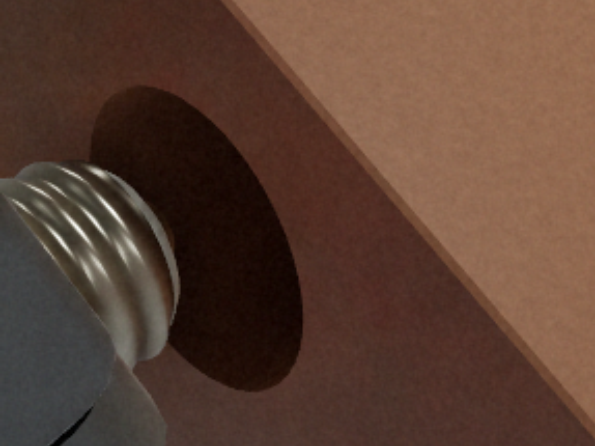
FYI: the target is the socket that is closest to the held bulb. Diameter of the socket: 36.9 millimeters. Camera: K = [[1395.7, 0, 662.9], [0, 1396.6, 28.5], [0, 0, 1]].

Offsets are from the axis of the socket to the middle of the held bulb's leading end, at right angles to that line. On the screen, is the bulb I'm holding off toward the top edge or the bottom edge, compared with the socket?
top

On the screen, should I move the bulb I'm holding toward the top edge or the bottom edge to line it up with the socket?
bottom

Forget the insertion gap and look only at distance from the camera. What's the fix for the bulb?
Move it toward the camera.

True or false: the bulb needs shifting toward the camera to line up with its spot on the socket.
True

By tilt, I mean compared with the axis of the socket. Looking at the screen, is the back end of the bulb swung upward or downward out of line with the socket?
downward

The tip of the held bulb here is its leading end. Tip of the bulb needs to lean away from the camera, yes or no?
Yes

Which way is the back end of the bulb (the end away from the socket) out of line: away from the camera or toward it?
Away from the camera
